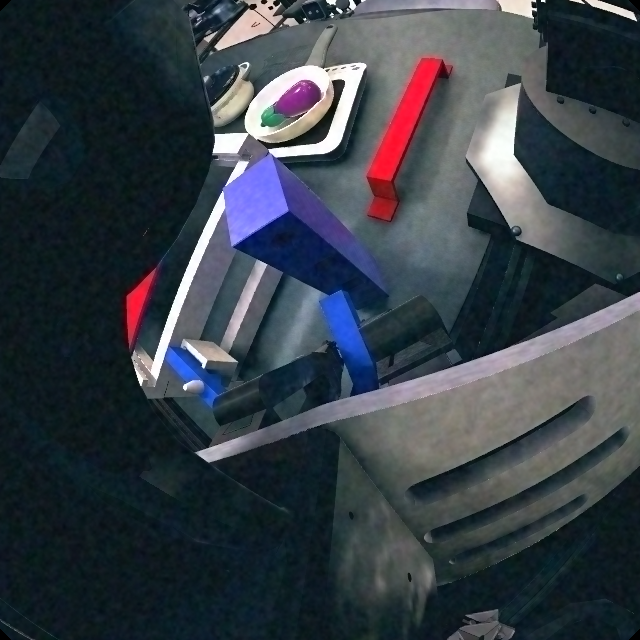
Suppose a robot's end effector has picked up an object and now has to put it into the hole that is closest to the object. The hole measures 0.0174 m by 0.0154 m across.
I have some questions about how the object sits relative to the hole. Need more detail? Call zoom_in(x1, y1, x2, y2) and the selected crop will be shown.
zoom_in(270, 190, 470, 390)
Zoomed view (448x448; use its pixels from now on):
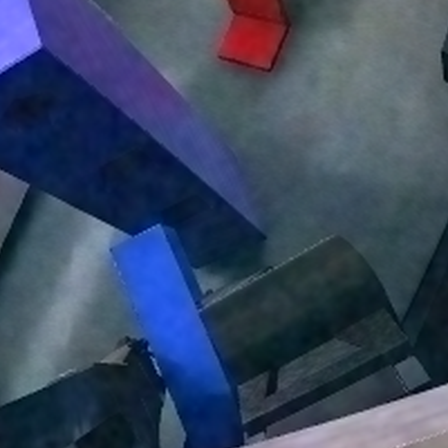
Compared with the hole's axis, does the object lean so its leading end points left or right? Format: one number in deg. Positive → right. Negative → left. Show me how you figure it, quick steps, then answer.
Leading end at (142, 237)
50 mm back along its center line: (223, 431)
If it were straight, that would be at (206, 437)
The difference has a component of 18.9 px right
At about 4.36 px/mm, that's 18.9 / 4.36 = 4.3 mm
Its rear end leans asin(4.3 / 50) = 5° that way, so its leading end points left
Answer: -5
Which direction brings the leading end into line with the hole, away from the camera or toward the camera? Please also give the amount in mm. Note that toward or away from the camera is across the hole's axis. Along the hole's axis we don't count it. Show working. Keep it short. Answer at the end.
Leading end at (142, 237), hole at (121, 171)
Gap along the axis ≈ 24.0 mm
Pushed straight in, it lands at (114, 154)
Its miss has a component of 18.4 px toward the camera
Scale that way ≈ 1.76 px/mm
Offset = 18.4 / 1.76 = 10.5 mm
Answer: Away, 10.5 mm
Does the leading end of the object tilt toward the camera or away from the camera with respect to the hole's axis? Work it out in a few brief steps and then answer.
If it were straight, the object would be seen about 69° from end-on
It's seen about 78° from end-on
Its rear end leans 78 - 69 = 9° away from the camera, so its leading end points toward the camera
Answer: Toward
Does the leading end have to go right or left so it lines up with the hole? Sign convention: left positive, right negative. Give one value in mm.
-0.2
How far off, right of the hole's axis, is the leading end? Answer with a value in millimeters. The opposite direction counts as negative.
-0.2
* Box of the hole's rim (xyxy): [80, 148, 160, 193]
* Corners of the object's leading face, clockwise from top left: (108, 248), (160, 222), (174, 227), (125, 251)
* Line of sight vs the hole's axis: 63 degrees
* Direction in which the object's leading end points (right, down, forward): [-0.38, -0.91, 0.16]
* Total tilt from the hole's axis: 10 degrees
